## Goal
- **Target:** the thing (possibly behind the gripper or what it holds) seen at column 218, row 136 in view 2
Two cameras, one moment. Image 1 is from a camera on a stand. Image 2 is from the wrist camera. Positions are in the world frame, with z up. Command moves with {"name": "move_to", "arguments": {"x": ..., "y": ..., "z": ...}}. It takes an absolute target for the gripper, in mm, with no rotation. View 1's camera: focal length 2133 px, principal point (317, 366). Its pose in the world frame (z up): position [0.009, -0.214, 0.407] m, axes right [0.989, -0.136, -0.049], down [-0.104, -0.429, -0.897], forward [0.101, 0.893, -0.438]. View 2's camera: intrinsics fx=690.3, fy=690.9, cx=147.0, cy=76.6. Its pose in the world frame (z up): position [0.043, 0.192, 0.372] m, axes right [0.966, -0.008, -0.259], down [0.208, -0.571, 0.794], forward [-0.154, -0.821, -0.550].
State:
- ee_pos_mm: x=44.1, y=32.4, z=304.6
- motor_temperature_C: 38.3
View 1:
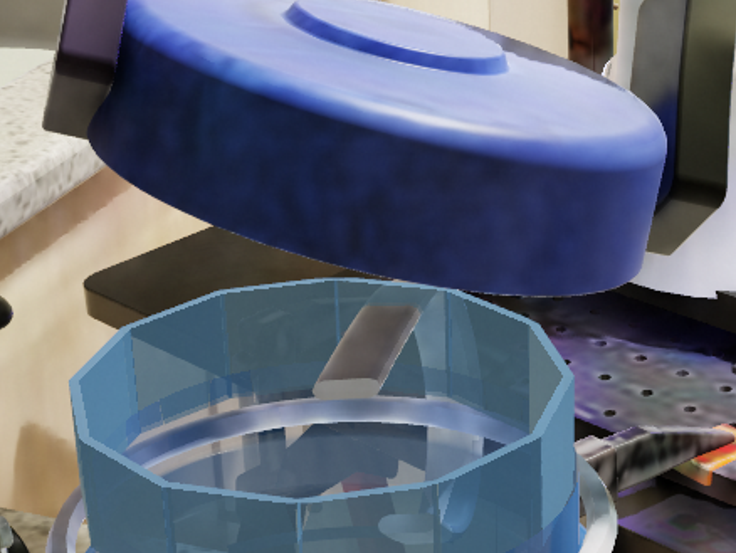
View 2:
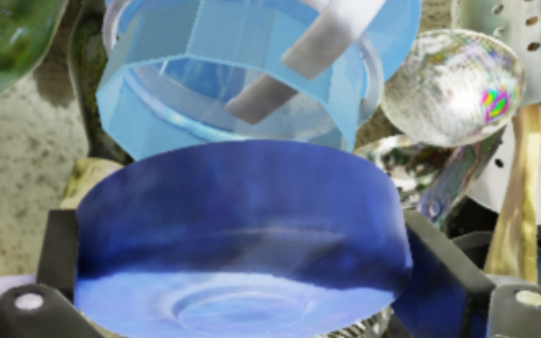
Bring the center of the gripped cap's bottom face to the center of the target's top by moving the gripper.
{"name": "move_to", "arguments": {"x": 35.9, "y": 27.5, "z": 281.8}}
